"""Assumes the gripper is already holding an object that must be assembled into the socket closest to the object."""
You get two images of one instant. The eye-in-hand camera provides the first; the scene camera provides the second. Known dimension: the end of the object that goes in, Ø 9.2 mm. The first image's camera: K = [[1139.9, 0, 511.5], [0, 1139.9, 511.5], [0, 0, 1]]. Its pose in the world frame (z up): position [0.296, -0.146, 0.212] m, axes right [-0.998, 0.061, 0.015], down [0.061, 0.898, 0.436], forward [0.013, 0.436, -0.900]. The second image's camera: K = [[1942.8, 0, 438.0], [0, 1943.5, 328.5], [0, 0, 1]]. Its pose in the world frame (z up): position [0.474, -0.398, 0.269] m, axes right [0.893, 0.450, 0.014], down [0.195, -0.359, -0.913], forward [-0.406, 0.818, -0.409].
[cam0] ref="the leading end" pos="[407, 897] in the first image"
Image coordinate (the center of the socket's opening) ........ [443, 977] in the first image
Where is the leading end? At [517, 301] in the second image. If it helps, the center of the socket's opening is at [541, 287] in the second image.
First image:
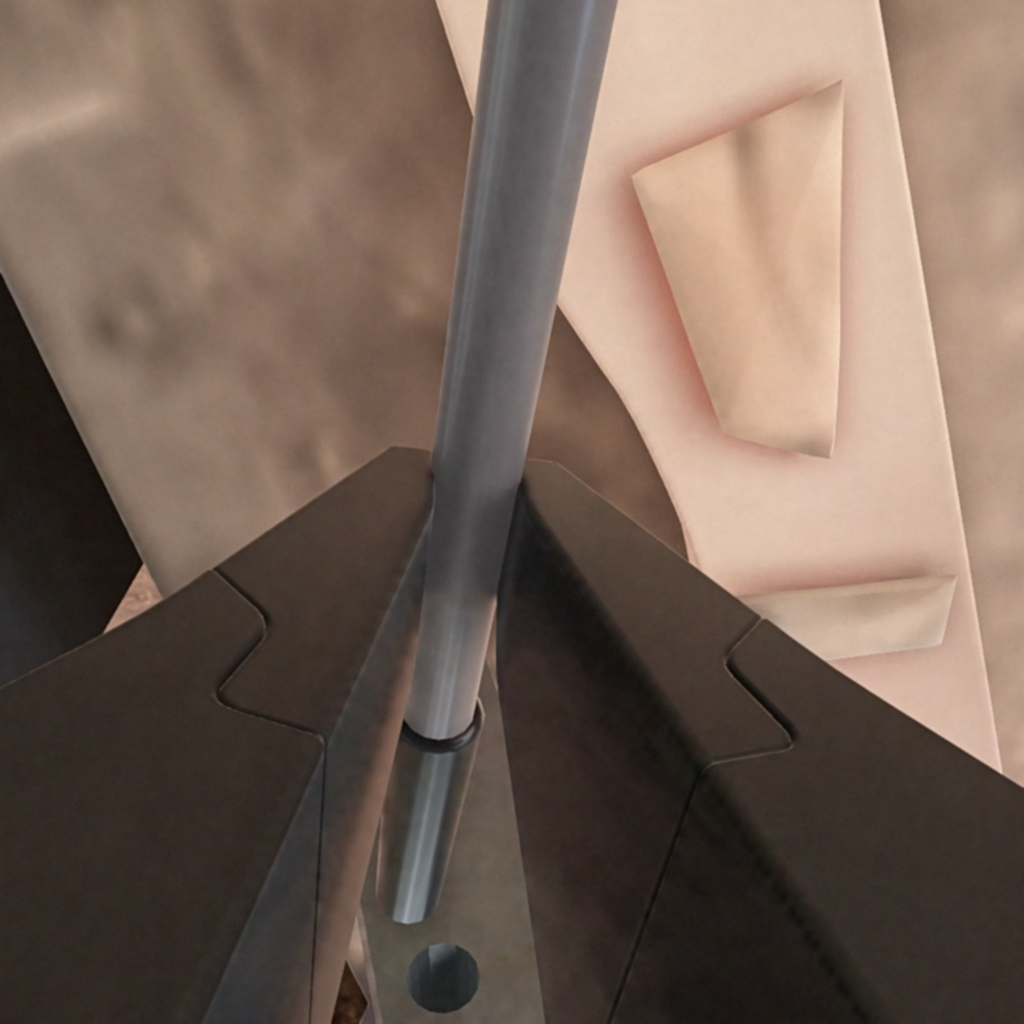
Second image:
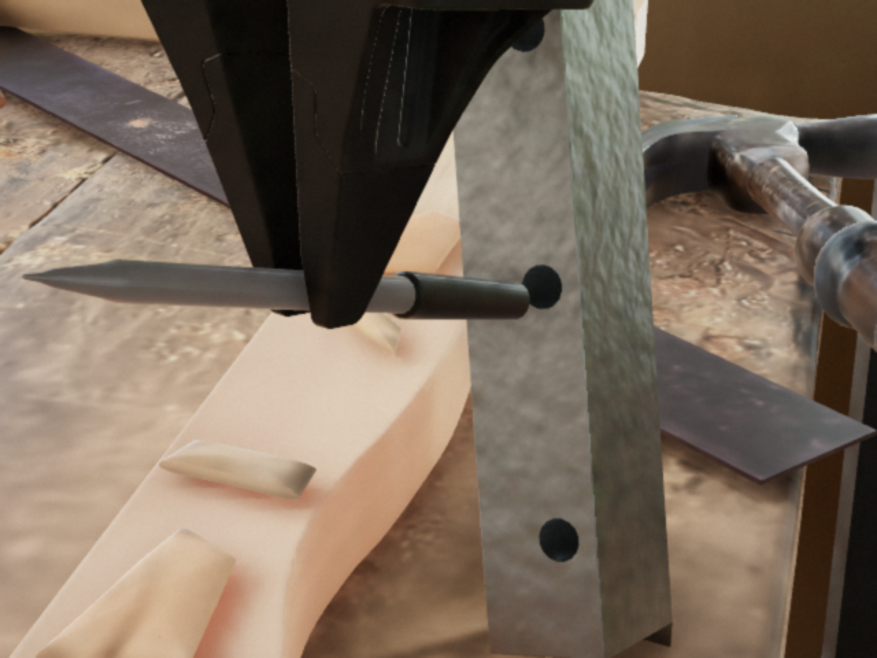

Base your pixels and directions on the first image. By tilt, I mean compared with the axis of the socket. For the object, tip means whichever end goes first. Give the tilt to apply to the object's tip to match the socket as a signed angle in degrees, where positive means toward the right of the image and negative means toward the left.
+6°
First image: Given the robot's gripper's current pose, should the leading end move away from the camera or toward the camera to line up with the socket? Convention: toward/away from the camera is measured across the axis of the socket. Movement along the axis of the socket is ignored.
Toward
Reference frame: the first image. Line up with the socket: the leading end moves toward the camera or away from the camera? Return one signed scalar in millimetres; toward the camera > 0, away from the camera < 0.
+1.1
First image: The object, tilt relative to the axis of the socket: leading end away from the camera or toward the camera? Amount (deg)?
Away, 6°
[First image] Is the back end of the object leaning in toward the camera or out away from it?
toward
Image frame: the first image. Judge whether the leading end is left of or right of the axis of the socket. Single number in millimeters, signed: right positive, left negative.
-4.2
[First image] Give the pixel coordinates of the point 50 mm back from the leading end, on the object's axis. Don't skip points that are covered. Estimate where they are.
[444, 671]
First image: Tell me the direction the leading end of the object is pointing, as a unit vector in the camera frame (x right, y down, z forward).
[-0.14, 0.69, 0.71]
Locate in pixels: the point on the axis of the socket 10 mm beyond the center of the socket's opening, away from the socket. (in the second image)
[522, 290]
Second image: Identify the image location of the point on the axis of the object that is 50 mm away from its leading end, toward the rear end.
[381, 294]
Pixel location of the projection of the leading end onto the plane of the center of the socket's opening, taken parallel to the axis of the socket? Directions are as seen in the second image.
[557, 293]
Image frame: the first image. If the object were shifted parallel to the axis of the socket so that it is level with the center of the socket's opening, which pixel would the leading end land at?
[413, 973]
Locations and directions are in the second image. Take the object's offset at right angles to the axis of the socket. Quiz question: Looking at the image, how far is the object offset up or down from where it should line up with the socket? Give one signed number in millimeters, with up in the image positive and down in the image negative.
-2.2 mm
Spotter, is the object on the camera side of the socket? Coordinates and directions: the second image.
Yes
